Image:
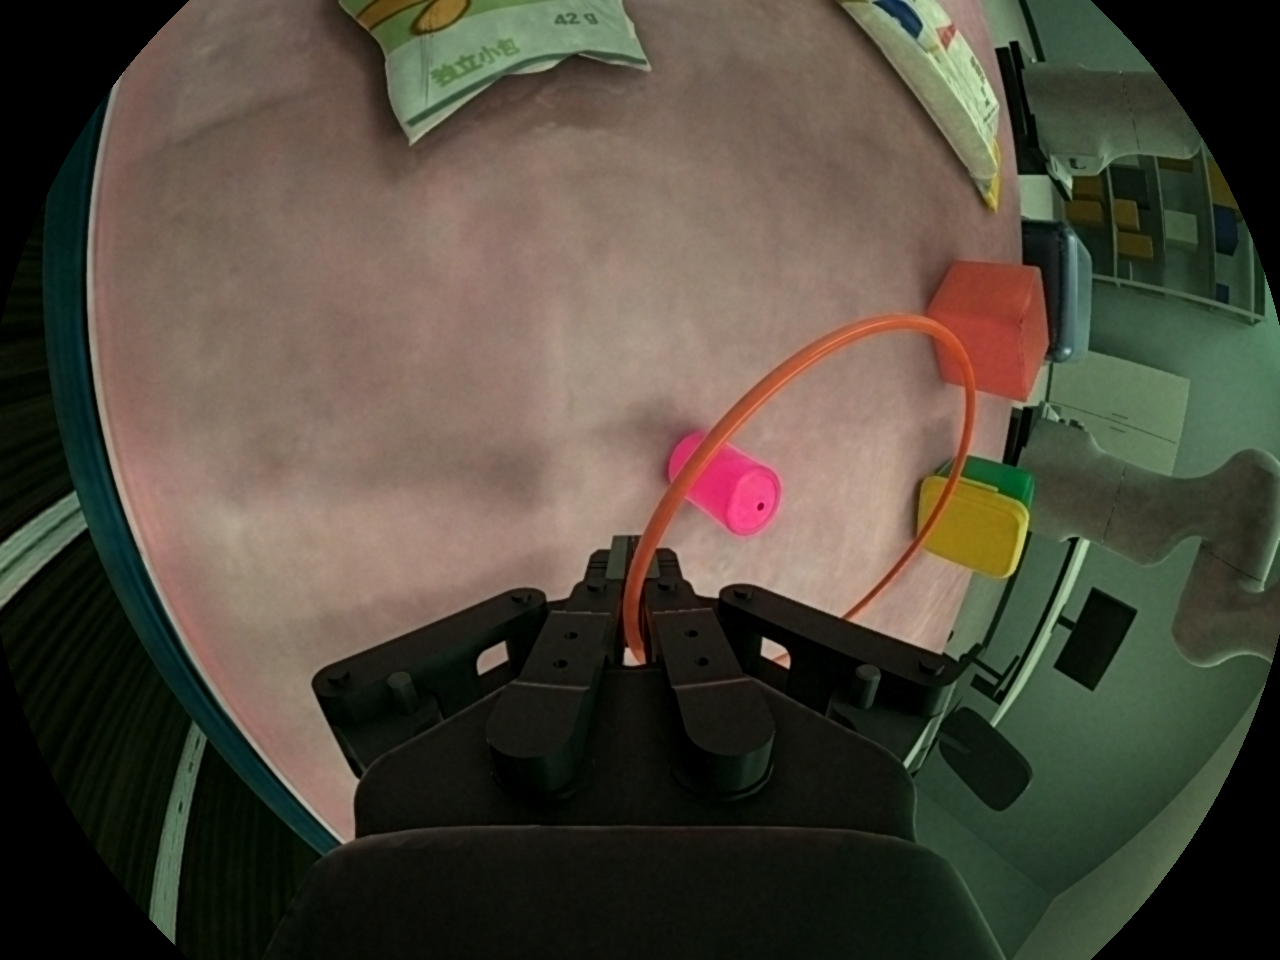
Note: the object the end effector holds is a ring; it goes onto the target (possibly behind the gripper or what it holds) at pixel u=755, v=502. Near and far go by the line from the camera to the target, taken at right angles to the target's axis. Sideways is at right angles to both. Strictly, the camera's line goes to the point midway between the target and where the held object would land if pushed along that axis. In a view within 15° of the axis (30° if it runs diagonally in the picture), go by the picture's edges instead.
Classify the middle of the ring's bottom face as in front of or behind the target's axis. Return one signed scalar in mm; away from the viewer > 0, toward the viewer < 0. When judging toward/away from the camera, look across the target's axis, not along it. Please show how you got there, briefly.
Leading end at (833, 534), target at (755, 502)
Gap along the axis ≈ 35.9 mm
Pushed straight on, it lands at (762, 496)
Its miss has a component of 3.6 px away from the viewer
Scale that way ≈ 1.81 px/mm
Offset = 3.6 / 1.81 = 2.0 mm
Final answer: +2.0
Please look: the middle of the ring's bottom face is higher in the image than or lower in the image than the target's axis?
higher
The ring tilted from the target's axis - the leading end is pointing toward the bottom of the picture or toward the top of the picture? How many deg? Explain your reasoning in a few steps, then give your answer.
Leading end at (833, 534)
10 mm back along its center line: (853, 554)
If it were straight, that would be at (856, 547)
The difference has a component of 7.7 px toward the bottom of the picture
At about 3.25 px/mm, that's 7.7 / 3.25 = 2.4 mm
Its rear end leans asin(2.4 / 10) = 14° that way, so its leading end points toward the top of the picture
Final answer: up, 14°
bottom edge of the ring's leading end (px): (695, 680)
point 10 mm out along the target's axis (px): (772, 512)
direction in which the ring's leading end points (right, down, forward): [-0.39, -0.55, 0.74]
